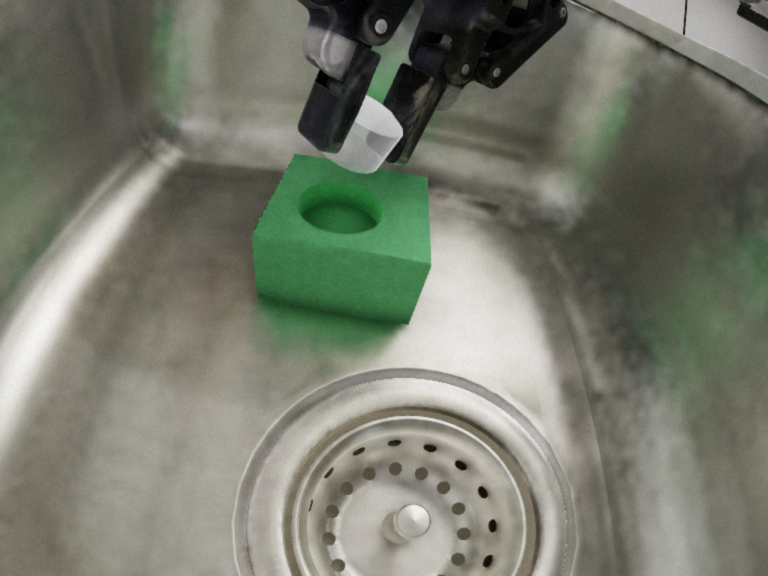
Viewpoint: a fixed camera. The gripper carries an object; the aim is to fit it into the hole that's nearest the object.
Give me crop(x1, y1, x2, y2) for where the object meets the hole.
crop(230, 90, 420, 280)
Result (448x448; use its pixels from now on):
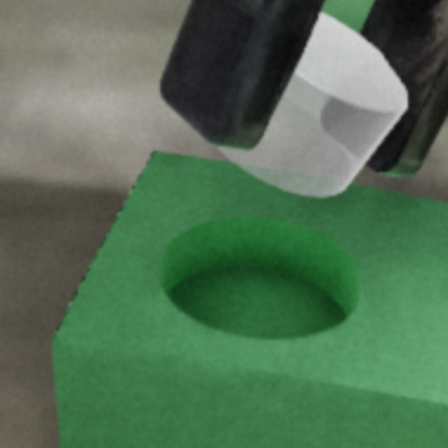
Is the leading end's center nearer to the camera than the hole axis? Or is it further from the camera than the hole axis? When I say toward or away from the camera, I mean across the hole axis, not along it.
Further
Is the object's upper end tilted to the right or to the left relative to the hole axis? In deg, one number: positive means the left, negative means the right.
-21.9
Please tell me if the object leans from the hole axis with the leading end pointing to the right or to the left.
Left
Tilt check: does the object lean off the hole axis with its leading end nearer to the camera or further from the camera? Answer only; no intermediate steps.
Further
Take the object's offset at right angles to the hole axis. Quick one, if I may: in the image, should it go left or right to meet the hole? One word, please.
right
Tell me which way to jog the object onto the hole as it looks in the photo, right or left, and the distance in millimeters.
Right, 1 millimeter
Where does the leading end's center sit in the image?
[273, 134]
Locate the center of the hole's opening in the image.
[261, 272]
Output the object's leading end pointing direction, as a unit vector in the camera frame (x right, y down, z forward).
[-0.54, 0.53, 0.65]
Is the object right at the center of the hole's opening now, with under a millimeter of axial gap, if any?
No
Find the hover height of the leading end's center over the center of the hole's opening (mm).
19 mm
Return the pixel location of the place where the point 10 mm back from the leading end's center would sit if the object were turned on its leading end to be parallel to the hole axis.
[282, 79]
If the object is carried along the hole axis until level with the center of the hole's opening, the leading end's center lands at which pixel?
[260, 228]
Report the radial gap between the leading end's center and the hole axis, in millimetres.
13 mm
